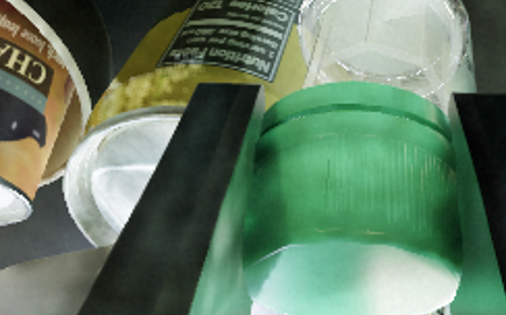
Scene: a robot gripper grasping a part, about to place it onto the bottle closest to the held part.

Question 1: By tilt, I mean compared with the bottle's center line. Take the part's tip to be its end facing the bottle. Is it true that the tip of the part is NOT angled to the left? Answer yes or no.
no
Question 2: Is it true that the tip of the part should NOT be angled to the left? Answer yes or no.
yes
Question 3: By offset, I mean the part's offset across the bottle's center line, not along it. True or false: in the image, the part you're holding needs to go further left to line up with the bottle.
False
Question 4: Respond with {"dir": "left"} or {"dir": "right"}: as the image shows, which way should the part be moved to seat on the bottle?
{"dir": "right"}
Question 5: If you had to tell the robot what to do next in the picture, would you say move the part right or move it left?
I'd say move it right.
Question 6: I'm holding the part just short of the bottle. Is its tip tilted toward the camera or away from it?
Toward the camera.
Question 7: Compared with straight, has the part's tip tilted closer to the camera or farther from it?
Closer to the camera.
